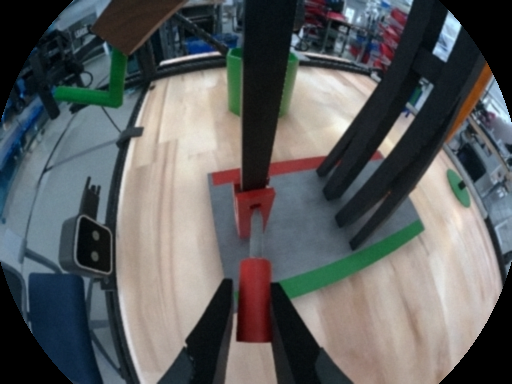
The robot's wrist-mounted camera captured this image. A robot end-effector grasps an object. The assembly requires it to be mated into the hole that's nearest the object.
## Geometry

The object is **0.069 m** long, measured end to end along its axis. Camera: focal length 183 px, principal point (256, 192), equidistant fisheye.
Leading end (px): (257, 209)
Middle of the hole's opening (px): (255, 207)
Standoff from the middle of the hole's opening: 3.9 mm
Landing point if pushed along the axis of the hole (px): (255, 203)
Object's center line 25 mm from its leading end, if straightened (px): (269, 251)
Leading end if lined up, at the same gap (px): (257, 213)
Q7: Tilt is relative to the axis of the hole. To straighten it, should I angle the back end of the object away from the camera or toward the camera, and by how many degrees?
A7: Away from the camera, 16.4 degrees
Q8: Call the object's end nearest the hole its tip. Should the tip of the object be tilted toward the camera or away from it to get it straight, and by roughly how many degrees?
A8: Toward the camera, 16.4°
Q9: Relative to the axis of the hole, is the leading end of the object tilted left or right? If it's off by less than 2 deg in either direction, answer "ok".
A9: Right
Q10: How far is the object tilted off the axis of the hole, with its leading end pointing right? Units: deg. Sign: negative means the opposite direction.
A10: 13.2
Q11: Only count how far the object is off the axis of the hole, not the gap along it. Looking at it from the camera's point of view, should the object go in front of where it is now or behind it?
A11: behind
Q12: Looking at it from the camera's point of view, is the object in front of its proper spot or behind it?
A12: front
